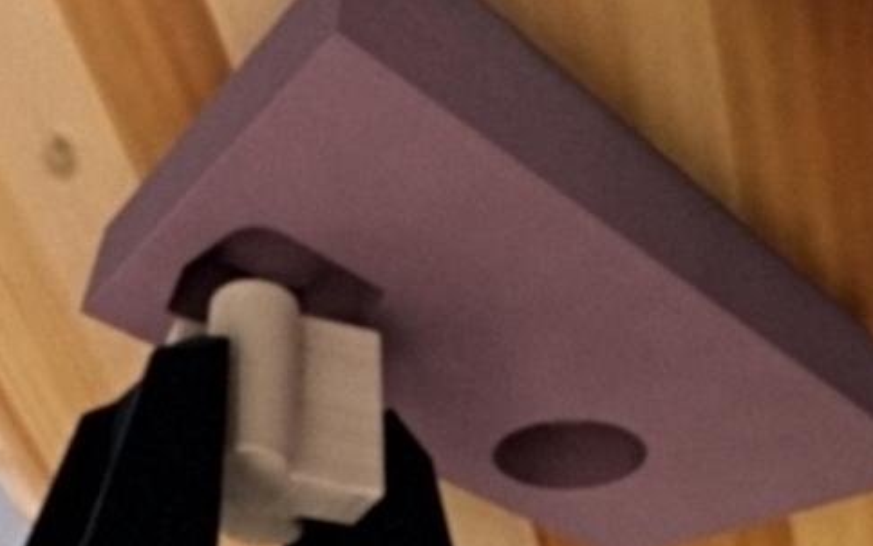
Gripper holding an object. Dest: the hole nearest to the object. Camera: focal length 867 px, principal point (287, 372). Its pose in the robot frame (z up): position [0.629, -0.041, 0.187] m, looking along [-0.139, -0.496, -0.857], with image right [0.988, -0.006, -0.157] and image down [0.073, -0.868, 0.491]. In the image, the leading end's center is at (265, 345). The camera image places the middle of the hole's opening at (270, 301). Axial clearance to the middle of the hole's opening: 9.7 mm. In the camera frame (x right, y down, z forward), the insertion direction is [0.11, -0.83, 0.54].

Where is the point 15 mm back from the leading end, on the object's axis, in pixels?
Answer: (259, 433)
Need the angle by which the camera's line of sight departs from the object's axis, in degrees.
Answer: 55
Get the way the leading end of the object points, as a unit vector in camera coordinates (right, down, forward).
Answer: [0.04, -0.84, 0.54]
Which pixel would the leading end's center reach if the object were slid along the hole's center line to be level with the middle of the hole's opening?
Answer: (273, 295)
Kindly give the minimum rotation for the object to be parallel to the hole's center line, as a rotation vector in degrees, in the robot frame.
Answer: [-1, -4, -2]
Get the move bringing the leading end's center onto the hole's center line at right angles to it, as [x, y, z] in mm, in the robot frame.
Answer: [-0.5, -1.4, -0.7]
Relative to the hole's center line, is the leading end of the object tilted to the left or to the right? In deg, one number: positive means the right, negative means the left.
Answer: -4
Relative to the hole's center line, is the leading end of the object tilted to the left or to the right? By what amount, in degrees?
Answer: 4 deg left
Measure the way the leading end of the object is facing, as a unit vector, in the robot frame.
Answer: [-0.10, 0.46, -0.88]
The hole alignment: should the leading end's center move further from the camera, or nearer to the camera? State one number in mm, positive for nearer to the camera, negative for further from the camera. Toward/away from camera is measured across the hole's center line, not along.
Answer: -1.6
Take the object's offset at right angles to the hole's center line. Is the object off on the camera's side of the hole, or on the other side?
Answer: the camera's side
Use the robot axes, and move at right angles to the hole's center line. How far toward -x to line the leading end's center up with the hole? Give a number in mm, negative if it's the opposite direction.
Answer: 0.5
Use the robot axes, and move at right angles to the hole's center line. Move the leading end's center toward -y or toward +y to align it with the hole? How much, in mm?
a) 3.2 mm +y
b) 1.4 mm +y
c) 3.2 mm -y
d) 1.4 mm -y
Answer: d
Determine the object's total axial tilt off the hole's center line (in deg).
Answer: 4
